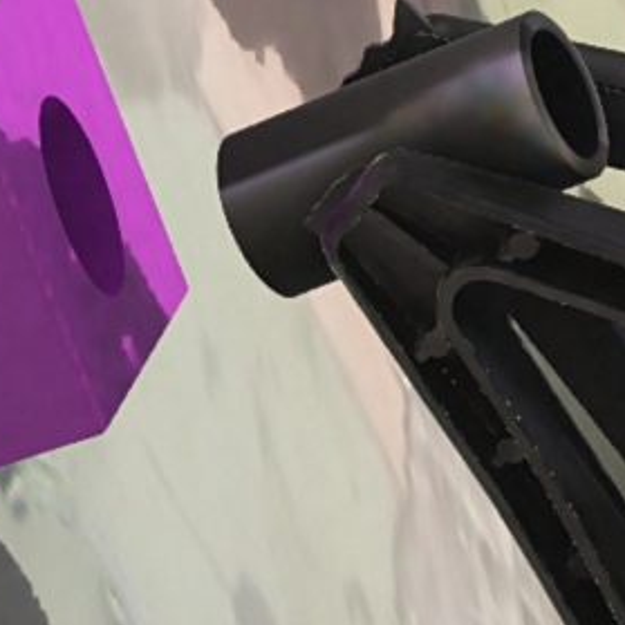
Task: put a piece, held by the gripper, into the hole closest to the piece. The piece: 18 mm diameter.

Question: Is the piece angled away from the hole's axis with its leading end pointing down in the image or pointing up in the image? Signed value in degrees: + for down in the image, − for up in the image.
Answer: 3

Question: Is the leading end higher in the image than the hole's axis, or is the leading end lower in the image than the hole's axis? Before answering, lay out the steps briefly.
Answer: Leading end at (260, 216), hole at (82, 196)
Gap along the axis ≈ 17.7 mm
Pushed straight in, it lands at (102, 268)
Its miss has a component of 75.2 px down in the image
Scale that way ≈ 9.7 px/mm
Offset = 75.2 / 9.7 = 7.8 mm
Answer: lower

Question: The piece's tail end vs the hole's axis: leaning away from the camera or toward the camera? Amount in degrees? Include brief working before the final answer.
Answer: If it were straight, the piece would be seen about 76° from end-on
It's seen about 67° from end-on
Its tail end leans 76 - 67 = 9° toward the camera, so its leading end points away from the camera
Answer: toward, 9°

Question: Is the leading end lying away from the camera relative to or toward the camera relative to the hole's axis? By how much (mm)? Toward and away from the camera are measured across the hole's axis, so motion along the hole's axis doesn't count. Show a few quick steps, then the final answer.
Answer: Leading end at (260, 216), hole at (82, 196)
Gap along the axis ≈ 17.7 mm
Pushed straight in, it lands at (102, 268)
Its miss has a component of 4.3 px toward the camera
Scale that way ≈ 2.59 px/mm
Offset = 4.3 / 2.59 = 1.7 mm
Answer: toward, 1.7 mm
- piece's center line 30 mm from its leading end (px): (516, 112)
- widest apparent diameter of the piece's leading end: 176 px
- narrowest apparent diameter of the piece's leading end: 68 px
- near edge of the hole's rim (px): (54, 204)
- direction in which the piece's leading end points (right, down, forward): [-0.84, 0.34, 0.43]
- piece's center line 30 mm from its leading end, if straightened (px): (534, 125)
